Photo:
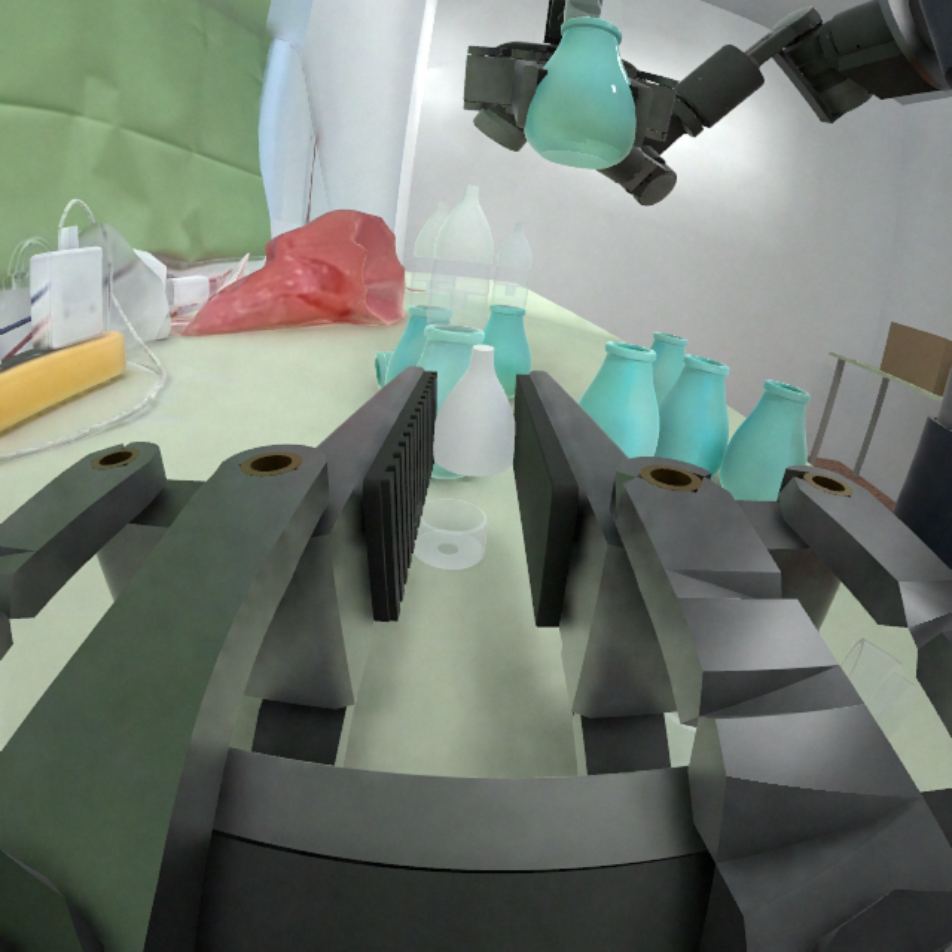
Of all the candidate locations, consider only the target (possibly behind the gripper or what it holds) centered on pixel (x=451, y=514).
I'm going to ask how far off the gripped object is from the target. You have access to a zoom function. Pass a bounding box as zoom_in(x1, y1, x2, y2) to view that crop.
zoom_in(300, 270, 650, 620)
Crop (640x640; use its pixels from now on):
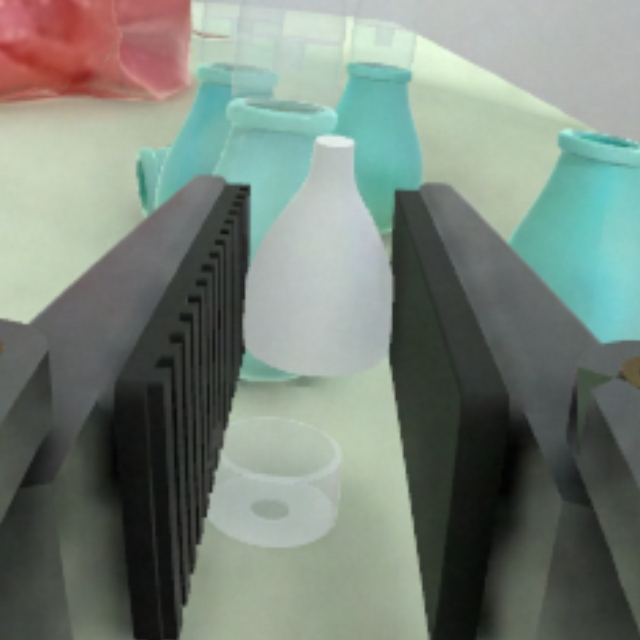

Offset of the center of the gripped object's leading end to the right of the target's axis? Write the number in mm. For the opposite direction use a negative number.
3.5

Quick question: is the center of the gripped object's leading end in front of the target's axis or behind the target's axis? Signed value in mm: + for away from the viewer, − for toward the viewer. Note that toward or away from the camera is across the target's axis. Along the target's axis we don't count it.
-7.6

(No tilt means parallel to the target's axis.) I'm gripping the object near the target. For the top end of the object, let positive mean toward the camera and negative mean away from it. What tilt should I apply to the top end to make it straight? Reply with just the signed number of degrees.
-7

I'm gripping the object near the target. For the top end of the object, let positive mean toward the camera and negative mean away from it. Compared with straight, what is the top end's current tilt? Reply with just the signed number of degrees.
7
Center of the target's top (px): (276, 446)
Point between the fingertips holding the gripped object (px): (319, 266)
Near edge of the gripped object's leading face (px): (312, 377)
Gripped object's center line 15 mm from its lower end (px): (326, 228)
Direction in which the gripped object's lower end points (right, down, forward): [-0.09, 0.84, 0.53]
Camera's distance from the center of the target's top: 13.1 cm
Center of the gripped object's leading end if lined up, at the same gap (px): (291, 312)
